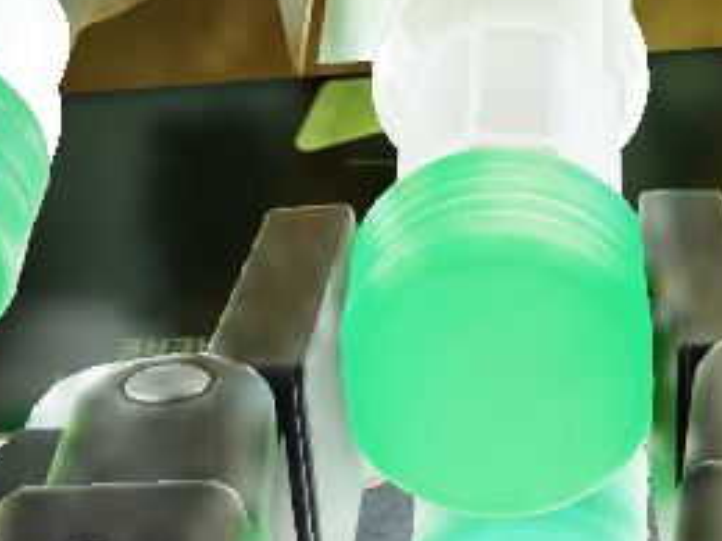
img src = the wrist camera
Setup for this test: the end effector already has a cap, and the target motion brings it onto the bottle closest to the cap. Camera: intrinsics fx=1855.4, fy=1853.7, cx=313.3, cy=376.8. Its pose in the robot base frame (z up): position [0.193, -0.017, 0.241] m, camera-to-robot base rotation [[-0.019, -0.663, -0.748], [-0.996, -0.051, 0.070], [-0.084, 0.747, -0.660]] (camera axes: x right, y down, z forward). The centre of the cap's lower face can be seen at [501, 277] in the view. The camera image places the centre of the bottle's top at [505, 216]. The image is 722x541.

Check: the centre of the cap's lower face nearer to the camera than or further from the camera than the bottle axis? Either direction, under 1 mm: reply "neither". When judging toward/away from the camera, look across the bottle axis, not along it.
neither

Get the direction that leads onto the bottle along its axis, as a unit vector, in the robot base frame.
[0.00, 0.00, -1.00]

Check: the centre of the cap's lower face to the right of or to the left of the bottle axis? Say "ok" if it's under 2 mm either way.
ok

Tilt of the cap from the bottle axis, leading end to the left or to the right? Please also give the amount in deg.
Right, 1°

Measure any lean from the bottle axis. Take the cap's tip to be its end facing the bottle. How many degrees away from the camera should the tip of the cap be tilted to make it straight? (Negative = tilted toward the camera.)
-17°

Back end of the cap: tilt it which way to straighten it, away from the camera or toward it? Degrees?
Away from the camera, 17°

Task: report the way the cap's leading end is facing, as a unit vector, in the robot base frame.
[-0.29, -0.02, -0.96]

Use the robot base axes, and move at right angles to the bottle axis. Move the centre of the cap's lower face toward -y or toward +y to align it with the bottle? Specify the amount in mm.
0 mm

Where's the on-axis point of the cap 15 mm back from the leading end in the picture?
[496, 370]

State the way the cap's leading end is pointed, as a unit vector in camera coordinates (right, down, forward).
[0.11, -0.52, 0.85]

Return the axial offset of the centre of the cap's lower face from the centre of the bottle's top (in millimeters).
8 mm

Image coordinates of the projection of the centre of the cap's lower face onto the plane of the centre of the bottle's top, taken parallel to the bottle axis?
[502, 214]

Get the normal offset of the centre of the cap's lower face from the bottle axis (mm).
0 mm
